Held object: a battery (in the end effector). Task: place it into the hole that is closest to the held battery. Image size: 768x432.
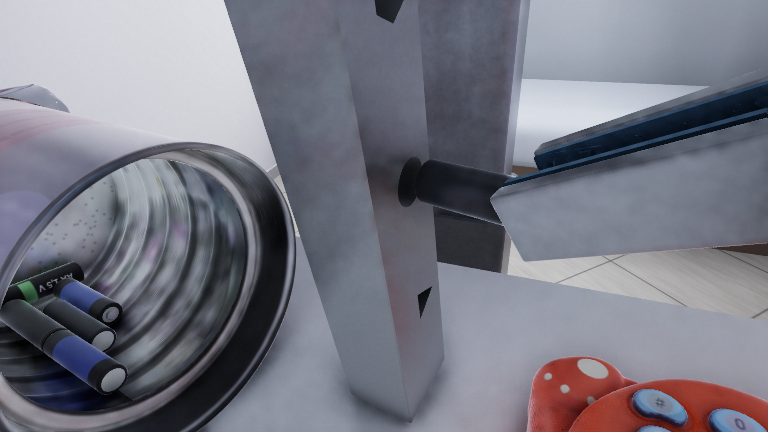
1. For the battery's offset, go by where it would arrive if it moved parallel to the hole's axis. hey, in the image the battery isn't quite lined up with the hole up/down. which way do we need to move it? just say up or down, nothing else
down
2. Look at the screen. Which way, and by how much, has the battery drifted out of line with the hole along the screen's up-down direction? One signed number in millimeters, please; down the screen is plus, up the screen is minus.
-2 mm
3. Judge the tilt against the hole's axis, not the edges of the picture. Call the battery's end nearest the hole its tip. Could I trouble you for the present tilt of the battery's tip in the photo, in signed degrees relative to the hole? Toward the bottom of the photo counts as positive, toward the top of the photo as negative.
-2°
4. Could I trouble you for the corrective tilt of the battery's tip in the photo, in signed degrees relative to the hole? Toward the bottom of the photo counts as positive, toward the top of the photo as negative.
+2°
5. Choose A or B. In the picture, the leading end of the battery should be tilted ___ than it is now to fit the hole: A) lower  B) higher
A
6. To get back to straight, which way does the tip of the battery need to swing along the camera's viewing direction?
Toward the camera
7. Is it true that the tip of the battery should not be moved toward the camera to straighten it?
No
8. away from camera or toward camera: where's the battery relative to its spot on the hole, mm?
away from camera, 3 mm
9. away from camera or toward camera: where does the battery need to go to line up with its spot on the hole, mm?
toward camera, 3 mm
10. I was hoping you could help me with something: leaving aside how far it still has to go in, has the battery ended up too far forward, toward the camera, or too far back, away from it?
back
